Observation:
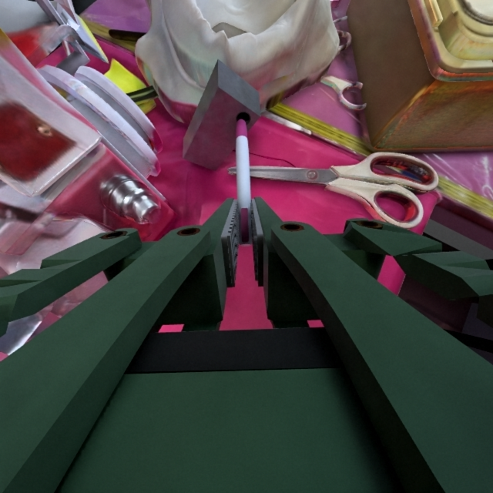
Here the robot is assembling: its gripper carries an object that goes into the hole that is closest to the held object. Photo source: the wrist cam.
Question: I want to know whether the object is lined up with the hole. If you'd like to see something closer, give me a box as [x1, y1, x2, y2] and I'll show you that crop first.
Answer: [180, 90, 280, 190]
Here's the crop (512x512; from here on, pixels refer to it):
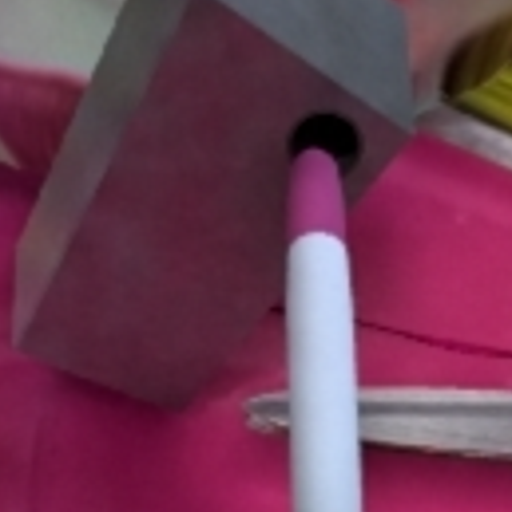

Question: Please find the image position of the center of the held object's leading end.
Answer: (313, 160)

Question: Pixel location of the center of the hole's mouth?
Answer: (325, 147)

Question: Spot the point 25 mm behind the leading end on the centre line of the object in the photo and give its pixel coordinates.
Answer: (319, 305)

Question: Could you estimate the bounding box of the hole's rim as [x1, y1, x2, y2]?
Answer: [290, 113, 359, 178]

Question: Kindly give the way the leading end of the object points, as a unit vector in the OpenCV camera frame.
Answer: [-0.04, -0.98, 0.21]

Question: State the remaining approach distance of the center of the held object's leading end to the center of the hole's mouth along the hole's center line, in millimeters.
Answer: 3 mm

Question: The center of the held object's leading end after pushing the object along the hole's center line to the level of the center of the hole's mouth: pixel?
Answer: (313, 146)

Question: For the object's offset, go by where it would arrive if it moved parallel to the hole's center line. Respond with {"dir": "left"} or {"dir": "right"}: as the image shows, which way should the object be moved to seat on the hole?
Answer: {"dir": "right"}

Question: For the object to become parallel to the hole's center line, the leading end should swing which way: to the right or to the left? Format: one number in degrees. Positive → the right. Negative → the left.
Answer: 0

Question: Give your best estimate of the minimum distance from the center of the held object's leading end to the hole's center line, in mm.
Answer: 2 mm
